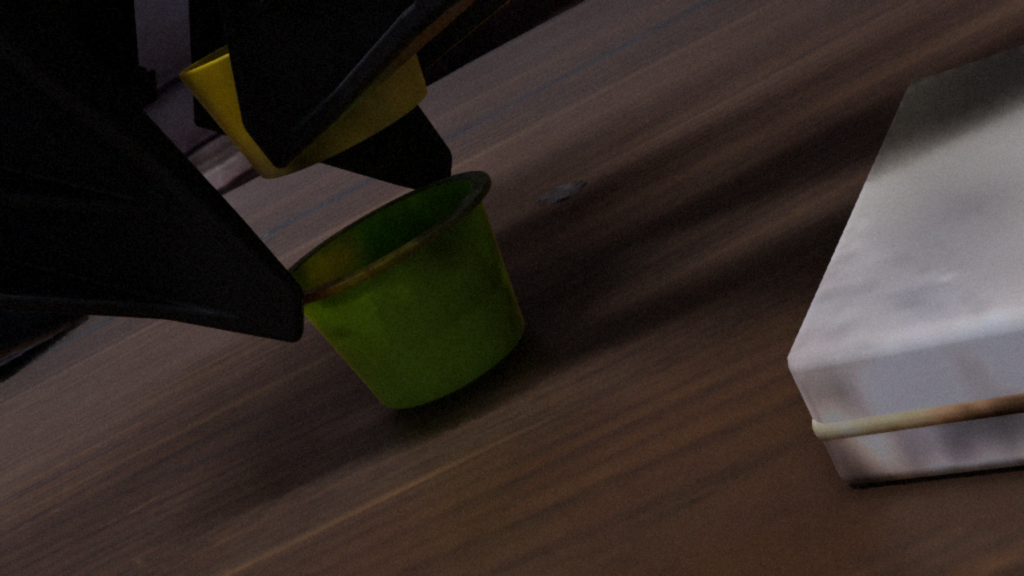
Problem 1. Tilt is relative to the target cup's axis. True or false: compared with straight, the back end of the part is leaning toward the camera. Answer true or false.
true

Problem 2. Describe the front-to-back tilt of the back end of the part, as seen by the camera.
Leaning toward the camera

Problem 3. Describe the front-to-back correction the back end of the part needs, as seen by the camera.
Leaning away from the camera

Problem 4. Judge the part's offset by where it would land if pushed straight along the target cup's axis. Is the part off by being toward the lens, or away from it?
Away from the lens, 7.6 mm.

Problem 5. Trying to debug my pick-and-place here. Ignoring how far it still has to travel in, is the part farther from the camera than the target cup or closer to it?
Farther

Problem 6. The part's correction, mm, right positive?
-4.6 mm
